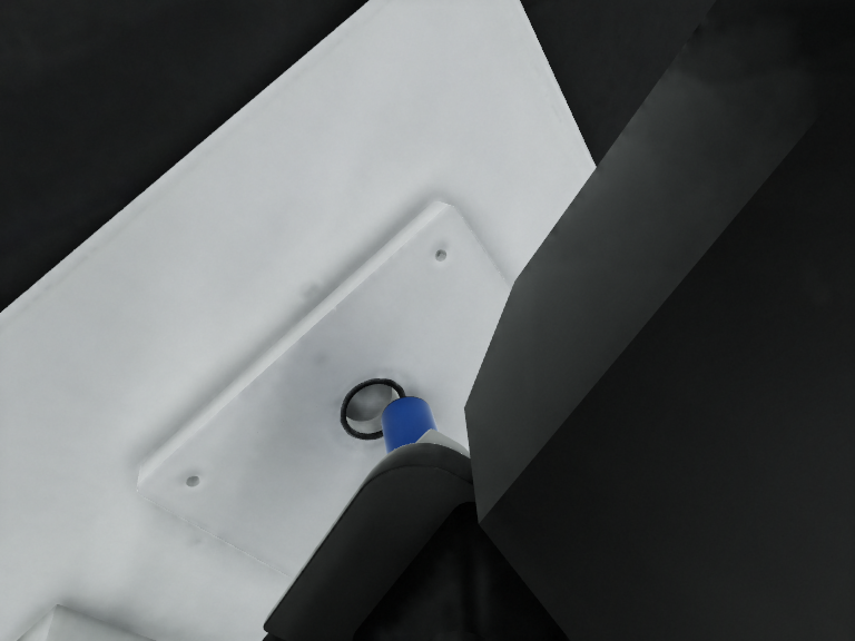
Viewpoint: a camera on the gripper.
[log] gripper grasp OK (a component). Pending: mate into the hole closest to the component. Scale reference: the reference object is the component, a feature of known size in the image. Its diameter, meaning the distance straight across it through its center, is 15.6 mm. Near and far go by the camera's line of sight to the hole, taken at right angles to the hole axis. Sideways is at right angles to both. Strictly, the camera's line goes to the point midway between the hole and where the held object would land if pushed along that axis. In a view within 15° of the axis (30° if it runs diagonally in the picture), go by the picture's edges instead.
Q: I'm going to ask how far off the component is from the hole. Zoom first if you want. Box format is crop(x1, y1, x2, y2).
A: crop(290, 310, 470, 490)
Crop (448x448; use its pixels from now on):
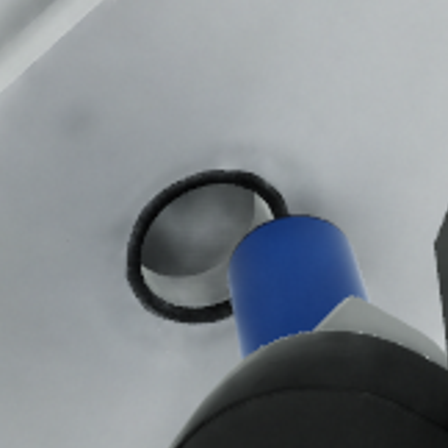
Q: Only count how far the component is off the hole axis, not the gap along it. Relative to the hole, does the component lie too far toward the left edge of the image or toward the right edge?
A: It lies too far toward the right edge.
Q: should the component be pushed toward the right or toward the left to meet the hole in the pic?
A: toward the left
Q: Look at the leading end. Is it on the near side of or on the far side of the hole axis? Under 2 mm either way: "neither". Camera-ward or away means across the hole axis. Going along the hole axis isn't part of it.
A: Far side
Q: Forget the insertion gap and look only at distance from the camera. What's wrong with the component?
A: Too far from the camera.
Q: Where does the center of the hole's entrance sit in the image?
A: (210, 248)
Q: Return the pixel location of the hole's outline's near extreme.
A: (176, 198)
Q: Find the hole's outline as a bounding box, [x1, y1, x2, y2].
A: [140, 184, 276, 310]
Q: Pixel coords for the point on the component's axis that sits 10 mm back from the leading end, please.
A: (304, 320)
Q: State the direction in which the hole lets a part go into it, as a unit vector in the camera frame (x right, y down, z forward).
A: [-0.40, -0.34, 0.85]
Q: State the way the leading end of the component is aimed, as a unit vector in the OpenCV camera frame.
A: [-0.19, -0.44, 0.88]
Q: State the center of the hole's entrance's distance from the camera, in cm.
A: 14.7 cm
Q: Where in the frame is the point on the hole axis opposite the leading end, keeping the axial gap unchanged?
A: (216, 258)
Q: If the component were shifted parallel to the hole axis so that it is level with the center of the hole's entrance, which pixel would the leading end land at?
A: (283, 256)
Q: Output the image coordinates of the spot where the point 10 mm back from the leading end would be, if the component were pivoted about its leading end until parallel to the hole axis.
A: (322, 310)
